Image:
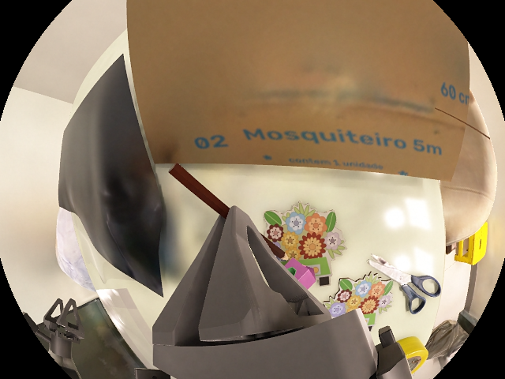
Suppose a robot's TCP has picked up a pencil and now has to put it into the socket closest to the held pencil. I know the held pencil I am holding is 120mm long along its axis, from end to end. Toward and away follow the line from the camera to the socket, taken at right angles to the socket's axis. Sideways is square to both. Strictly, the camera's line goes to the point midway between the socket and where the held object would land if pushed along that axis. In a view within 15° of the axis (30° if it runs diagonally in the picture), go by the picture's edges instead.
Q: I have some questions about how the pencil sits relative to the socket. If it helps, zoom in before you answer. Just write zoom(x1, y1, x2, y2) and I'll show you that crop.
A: zoom(240, 200, 340, 300)
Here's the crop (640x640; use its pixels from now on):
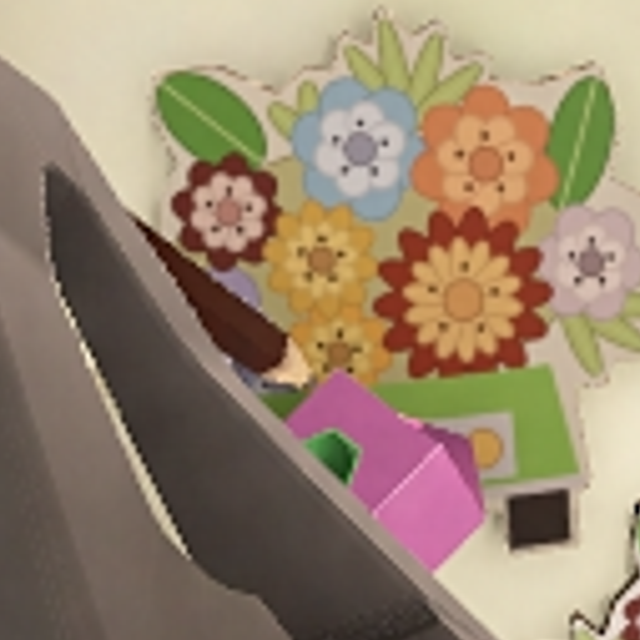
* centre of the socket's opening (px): (321, 466)
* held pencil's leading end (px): (317, 386)
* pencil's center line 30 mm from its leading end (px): (199, 301)
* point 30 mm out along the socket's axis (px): (245, 371)
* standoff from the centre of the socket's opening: 22 mm
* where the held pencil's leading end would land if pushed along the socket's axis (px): (366, 454)

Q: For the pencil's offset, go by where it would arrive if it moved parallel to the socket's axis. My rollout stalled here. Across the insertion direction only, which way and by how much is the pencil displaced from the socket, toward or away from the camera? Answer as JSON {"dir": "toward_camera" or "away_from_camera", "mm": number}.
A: {"dir": "toward_camera", "mm": 3}

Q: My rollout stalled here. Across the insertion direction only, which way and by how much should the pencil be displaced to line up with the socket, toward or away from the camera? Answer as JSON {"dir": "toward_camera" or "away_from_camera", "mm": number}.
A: {"dir": "away_from_camera", "mm": 3}

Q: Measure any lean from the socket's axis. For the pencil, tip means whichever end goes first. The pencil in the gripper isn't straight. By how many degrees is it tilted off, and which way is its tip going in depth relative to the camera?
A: 2°, tip away from the camera

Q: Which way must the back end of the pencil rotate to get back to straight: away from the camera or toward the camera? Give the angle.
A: Away from the camera, 2°

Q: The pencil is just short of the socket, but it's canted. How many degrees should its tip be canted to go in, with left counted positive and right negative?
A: +10°
